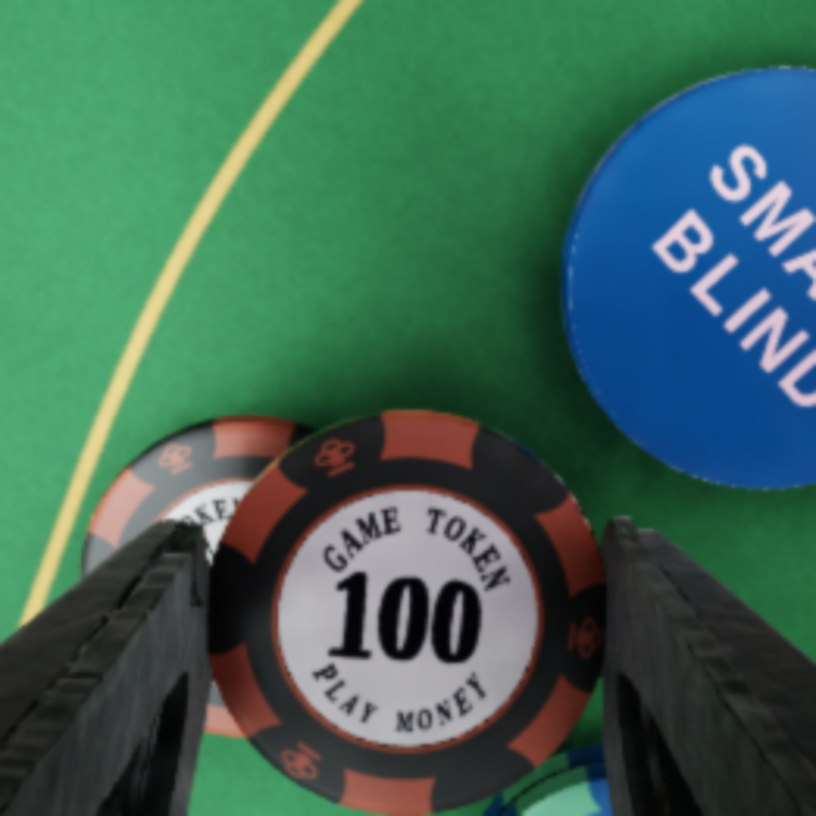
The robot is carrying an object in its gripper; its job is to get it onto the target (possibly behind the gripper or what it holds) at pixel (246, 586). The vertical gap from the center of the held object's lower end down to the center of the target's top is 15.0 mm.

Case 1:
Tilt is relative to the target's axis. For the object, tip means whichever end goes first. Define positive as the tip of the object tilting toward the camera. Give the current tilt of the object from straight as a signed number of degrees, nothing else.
-5
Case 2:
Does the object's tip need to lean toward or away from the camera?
It needs to lean toward the camera.
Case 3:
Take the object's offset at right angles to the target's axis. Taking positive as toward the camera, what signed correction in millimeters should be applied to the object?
-10.2 mm
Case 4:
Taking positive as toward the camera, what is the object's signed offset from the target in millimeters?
+10.2 mm
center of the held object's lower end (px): [408, 603]
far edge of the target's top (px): [218, 739]
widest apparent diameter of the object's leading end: 396 px
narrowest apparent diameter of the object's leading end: 386 px
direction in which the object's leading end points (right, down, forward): [-0.02, -0.03, 1.00]
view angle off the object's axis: 25°
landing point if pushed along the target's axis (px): [409, 532]
